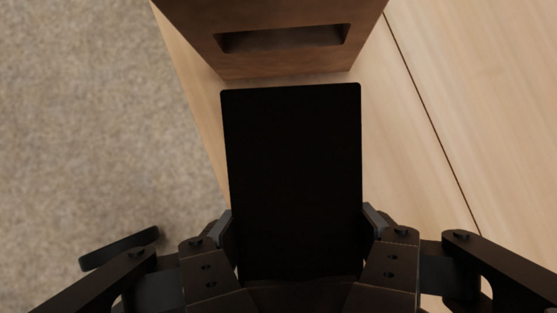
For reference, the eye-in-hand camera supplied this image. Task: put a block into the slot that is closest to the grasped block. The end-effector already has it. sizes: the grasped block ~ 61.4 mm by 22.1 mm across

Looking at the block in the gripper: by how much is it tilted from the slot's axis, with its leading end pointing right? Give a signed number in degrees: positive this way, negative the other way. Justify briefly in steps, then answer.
Leading end at (290, 86)
50 mm back along its center line: (296, 189)
If it were straight, that would be at (298, 194)
The difference has a component of 2.0 px left
At about 2.11 px/mm, that's 2.0 / 2.11 = 0.9 mm
Its rear end leans asin(0.9 / 50) = 1° that way, so its leading end points right
So: 1
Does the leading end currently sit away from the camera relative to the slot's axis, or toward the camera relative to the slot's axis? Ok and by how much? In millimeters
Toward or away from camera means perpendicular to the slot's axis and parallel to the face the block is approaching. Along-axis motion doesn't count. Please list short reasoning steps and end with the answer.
Leading end at (290, 86), slot at (282, 39)
Gap along the axis ≈ 24.7 mm
Pushed straight in, it lands at (286, 35)
Its miss has a component of 4.4 px toward the camera
Scale that way ≈ 0.94 px/mm
Offset = 4.4 / 0.94 = 4.7 mm
So: 4.7 mm toward
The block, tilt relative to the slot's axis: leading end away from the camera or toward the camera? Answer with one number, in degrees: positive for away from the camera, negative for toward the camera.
-14
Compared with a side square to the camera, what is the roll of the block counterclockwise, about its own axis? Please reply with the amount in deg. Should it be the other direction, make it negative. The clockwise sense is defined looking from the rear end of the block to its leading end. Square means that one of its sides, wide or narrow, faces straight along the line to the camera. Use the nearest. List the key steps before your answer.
Across its leading end, its midline runs from (224, 90) to (356, 82)
Square to the camera, that would run from (224, 90) to (355, 82)
So it's rolled about 0°
So: 0
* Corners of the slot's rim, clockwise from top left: (211, 33), (351, 22), (343, 44), (224, 54)
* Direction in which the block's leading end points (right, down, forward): [-0.05, -0.98, -0.17]
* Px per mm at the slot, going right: 2.1
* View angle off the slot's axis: 66 degrees
